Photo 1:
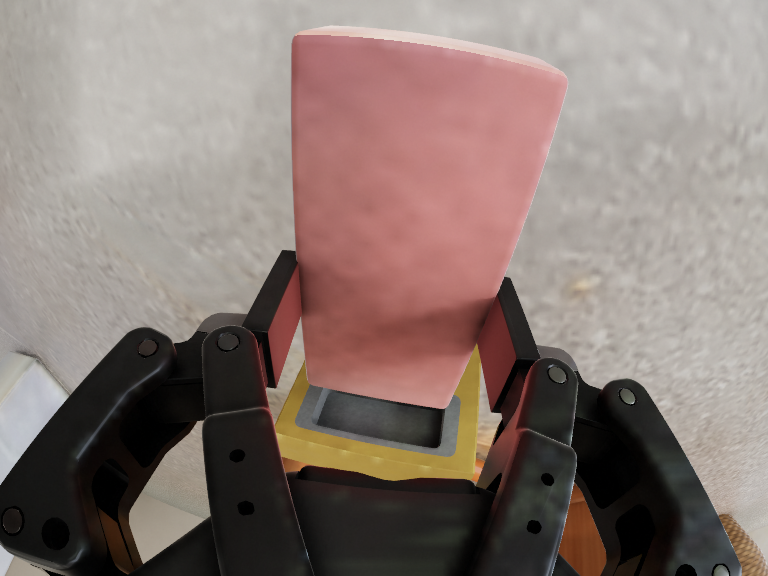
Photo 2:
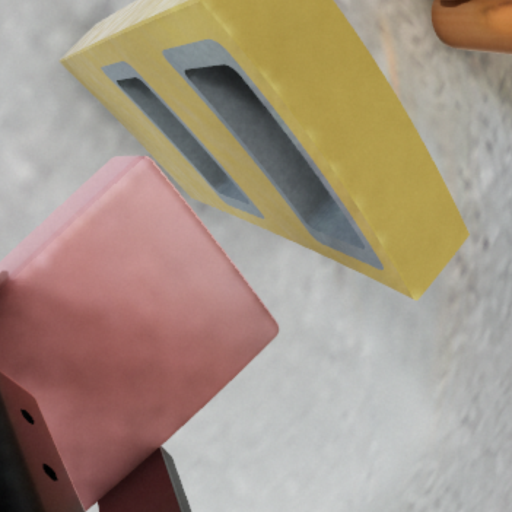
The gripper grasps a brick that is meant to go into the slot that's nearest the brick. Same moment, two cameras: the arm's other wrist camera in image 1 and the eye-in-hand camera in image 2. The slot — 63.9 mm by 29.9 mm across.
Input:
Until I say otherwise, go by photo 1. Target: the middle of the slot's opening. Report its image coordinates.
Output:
(379, 412)
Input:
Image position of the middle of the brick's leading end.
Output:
(380, 375)
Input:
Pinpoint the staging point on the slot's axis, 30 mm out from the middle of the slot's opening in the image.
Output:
(381, 375)
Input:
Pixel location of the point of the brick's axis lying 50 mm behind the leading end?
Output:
(394, 292)
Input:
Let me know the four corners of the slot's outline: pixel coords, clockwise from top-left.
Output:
(327, 377), (446, 399), (439, 449), (309, 423)
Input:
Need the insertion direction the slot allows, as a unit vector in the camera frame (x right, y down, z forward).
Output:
[-0.03, 0.79, 0.62]
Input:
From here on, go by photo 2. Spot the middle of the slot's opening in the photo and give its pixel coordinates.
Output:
(278, 158)
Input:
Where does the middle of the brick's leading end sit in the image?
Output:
(203, 239)
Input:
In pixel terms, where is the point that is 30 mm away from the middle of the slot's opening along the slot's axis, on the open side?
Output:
(203, 237)
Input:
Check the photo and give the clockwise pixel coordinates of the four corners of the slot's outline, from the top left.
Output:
(180, 70), (230, 63), (368, 251), (309, 227)
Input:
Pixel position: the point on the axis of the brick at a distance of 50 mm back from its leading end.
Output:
(62, 372)
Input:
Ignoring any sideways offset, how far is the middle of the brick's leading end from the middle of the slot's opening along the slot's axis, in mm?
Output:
31 mm
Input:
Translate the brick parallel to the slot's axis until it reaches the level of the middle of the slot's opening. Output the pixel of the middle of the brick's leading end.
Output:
(279, 158)
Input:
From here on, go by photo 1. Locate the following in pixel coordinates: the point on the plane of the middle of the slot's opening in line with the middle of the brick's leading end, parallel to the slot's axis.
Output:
(379, 413)
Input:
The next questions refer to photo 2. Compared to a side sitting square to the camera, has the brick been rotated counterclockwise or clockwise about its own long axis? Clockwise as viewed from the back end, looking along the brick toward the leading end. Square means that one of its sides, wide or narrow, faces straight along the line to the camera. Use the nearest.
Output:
clockwise
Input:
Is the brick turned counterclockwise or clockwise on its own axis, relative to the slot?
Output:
counterclockwise
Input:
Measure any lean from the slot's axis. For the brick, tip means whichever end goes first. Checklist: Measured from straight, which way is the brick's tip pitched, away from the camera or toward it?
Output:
The tip is pitched 5° away from the camera.
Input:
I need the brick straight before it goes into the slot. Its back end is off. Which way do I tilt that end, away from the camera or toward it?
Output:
Away from the camera.
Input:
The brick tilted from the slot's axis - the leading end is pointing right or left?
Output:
right
